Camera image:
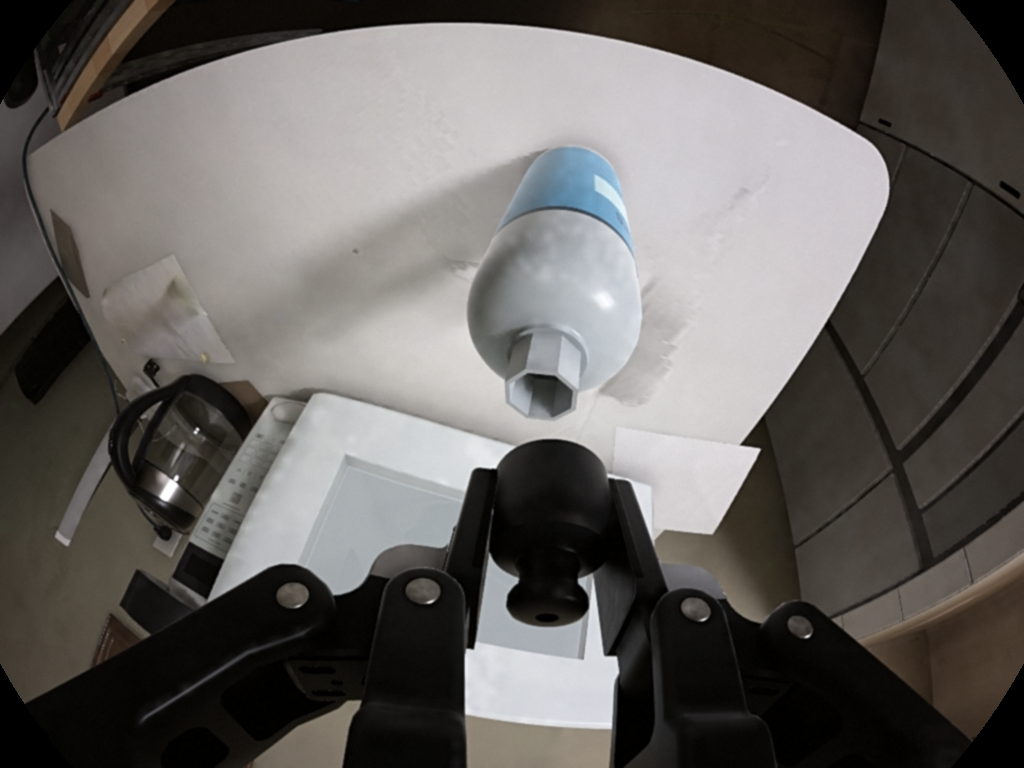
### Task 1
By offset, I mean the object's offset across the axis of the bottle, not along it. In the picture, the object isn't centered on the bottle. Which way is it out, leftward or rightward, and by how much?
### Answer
Rightward, 5.8 mm

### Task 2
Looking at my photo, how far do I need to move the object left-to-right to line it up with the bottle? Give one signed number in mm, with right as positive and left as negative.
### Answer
-5.8 mm

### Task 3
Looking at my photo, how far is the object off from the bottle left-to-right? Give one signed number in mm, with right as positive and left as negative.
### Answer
+5.8 mm

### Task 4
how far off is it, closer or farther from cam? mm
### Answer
closer, 0.9 mm

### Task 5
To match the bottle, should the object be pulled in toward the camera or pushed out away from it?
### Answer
Pushed out

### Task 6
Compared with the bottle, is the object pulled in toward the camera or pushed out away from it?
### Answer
Pulled in

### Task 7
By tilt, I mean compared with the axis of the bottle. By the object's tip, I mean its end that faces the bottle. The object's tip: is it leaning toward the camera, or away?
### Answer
away

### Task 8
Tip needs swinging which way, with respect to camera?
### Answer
Toward the camera.

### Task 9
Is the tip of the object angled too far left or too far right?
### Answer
Too far left
